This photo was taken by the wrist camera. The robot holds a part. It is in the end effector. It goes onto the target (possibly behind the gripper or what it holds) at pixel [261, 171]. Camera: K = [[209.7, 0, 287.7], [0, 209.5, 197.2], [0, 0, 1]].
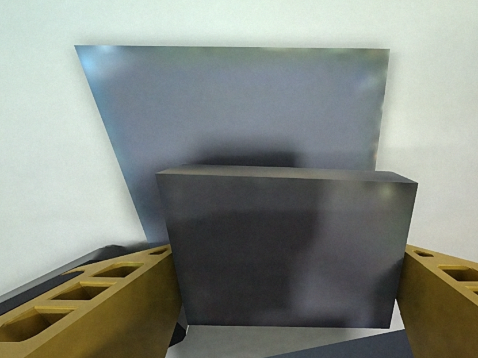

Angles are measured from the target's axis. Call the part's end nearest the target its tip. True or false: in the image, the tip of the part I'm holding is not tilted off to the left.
True
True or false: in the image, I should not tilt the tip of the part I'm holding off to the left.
False
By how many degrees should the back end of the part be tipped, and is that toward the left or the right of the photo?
9°, toward the right.
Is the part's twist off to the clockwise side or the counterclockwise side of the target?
clockwise
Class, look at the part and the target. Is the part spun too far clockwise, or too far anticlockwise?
clockwise
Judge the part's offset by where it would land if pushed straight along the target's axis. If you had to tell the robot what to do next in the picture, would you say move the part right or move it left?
I'd say move it left.
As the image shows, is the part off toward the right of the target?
Yes
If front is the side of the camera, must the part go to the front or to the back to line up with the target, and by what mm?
To the front, 31.3 mm.
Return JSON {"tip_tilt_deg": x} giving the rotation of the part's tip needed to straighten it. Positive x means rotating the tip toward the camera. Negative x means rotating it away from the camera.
{"tip_tilt_deg": 6}
